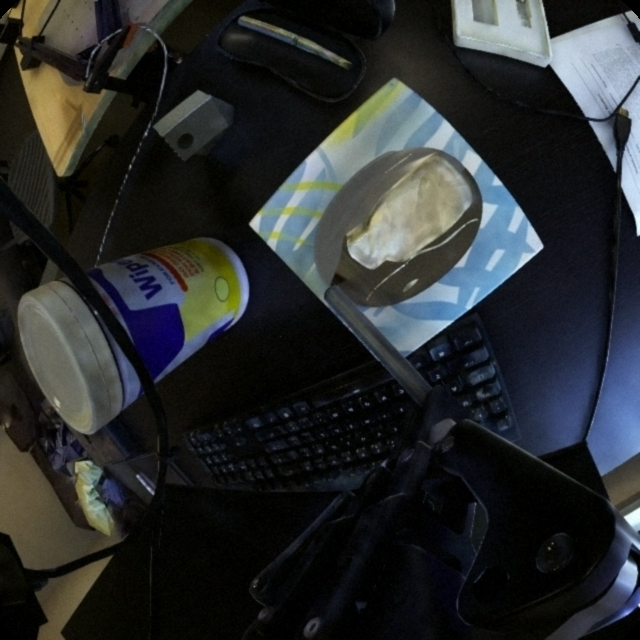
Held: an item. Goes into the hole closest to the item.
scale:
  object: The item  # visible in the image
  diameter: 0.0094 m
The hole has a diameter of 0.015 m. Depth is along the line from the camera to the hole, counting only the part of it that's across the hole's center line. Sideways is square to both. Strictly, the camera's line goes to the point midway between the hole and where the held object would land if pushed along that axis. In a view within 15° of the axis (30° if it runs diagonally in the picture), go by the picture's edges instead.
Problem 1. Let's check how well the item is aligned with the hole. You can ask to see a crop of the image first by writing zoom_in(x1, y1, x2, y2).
zoom_in(140, 40, 410, 310)
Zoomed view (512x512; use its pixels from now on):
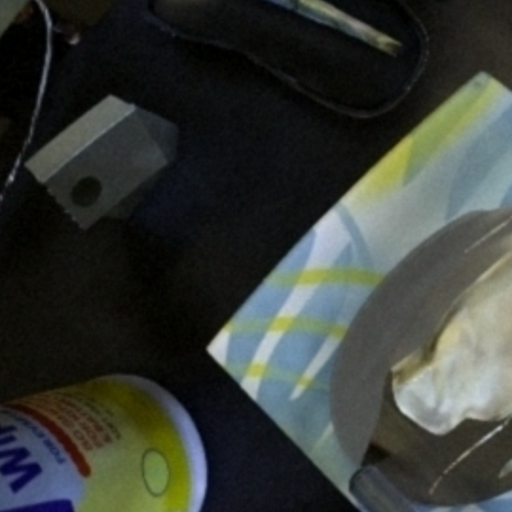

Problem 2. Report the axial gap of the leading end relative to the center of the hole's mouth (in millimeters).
185.5

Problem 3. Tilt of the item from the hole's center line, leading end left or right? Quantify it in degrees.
0°

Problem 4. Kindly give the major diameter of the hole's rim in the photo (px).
34

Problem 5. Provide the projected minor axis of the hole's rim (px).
27

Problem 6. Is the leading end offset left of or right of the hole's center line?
Left

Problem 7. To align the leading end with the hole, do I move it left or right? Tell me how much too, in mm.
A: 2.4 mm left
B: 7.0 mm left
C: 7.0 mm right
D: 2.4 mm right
D

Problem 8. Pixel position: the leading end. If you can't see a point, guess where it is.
[357, 474]

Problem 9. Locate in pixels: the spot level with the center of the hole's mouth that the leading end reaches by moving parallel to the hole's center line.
[77, 191]

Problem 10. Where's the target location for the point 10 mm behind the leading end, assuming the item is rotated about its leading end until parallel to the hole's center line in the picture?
[383, 501]

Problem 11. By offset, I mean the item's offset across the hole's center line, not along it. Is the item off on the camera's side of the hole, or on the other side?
the camera's side

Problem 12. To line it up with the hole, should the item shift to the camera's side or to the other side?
the other side

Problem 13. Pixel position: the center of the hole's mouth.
[86, 192]

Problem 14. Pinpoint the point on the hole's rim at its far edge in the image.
[95, 201]

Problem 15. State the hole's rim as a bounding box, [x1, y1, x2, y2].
[70, 176, 101, 207]

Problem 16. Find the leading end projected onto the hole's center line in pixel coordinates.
[367, 471]
